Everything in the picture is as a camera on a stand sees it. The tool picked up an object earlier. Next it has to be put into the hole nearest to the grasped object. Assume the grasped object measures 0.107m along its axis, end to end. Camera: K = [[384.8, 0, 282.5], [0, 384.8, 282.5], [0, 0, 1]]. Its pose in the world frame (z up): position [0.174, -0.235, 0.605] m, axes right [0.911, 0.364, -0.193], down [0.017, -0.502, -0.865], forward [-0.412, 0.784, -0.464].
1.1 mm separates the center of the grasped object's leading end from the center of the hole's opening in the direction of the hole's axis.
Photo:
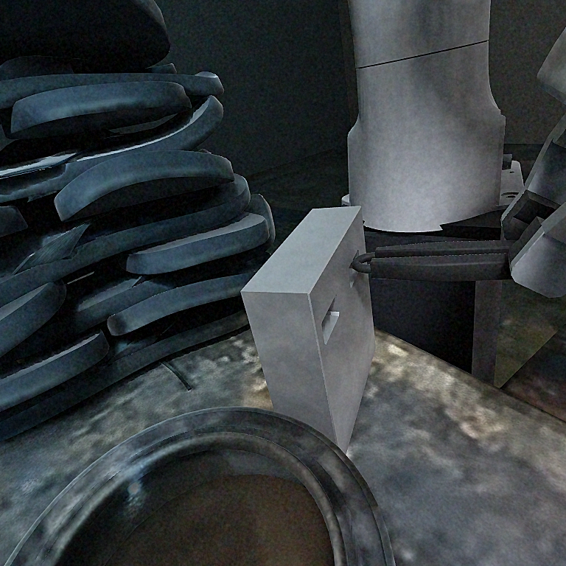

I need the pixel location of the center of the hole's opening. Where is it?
(354,268)

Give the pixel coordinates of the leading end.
(351,263)

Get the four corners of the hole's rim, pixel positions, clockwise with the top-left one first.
(358,248), (360,267), (350,289), (348,269)

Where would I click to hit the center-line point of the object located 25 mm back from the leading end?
(410,261)

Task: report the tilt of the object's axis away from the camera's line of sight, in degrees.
75

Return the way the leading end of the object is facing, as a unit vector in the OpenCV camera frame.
[-0.91, 0.00, 0.42]

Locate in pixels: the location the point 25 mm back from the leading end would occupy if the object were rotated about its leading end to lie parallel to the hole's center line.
(411,262)

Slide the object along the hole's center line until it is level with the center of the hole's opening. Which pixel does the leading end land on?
(349,263)

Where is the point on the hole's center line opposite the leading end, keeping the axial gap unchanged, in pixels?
(356,268)

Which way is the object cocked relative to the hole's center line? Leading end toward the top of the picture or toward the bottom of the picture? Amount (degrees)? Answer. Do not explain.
1° down

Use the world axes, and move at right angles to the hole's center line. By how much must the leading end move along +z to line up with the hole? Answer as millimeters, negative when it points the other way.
-7

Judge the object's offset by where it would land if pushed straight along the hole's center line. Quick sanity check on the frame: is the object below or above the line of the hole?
Above

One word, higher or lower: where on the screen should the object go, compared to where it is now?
lower

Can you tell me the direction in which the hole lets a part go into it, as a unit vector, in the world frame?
[-1.00, 0.00, 0.00]

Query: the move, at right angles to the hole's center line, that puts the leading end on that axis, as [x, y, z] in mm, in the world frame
[0.0, 7.7, -6.7]

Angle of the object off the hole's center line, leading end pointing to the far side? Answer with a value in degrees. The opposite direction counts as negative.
1

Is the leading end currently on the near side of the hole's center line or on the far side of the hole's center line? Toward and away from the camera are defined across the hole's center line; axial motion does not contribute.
Near side

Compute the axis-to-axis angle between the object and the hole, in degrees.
1
